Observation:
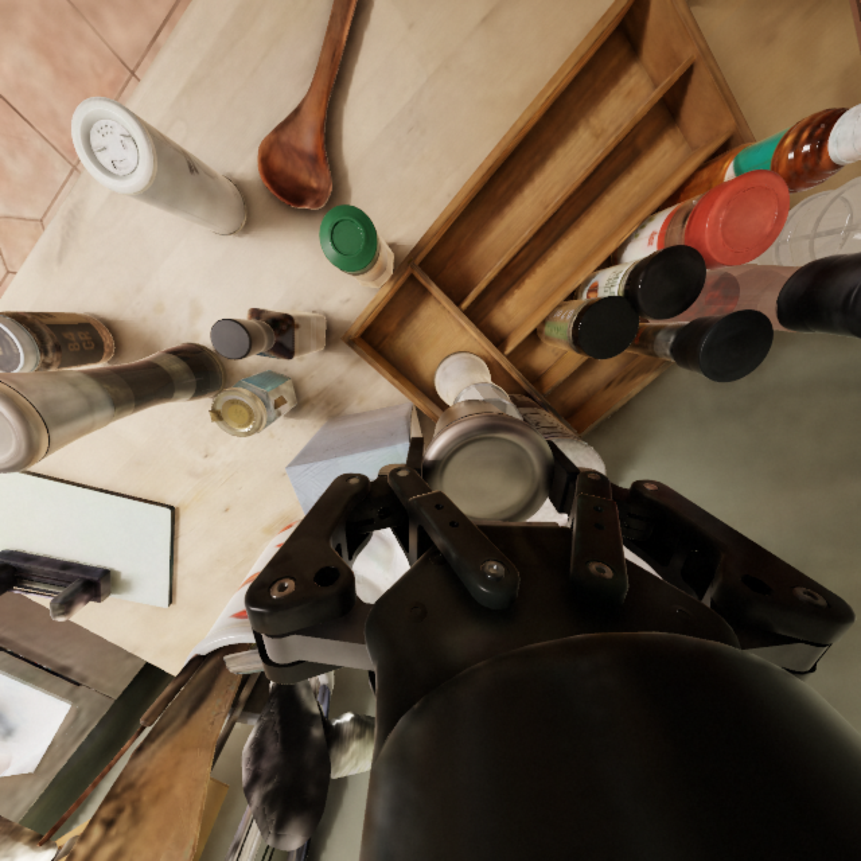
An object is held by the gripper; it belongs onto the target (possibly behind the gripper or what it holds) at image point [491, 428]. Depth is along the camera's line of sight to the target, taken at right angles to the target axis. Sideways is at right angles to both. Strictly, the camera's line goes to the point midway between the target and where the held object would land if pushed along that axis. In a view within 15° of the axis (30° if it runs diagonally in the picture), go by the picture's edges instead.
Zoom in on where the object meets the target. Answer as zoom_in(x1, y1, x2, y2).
zoom_in(380, 330, 560, 510)
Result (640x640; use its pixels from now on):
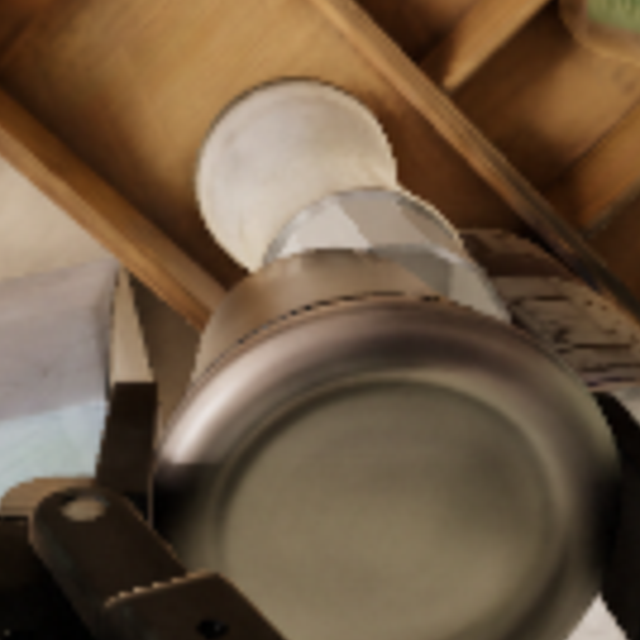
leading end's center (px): x=326, y=372
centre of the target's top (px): x=398, y=351
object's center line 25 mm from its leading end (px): x=346, y=427
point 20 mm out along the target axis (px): x=423, y=392
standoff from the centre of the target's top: 0.4 cm
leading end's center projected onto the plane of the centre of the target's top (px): x=323, y=364
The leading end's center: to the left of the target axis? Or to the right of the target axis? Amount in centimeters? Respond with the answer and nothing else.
1.4 cm left
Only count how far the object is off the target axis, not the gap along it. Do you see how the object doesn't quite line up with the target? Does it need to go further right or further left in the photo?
It needs to go further right.
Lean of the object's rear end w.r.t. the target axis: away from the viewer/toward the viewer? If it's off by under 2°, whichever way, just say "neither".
neither
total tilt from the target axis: 1°
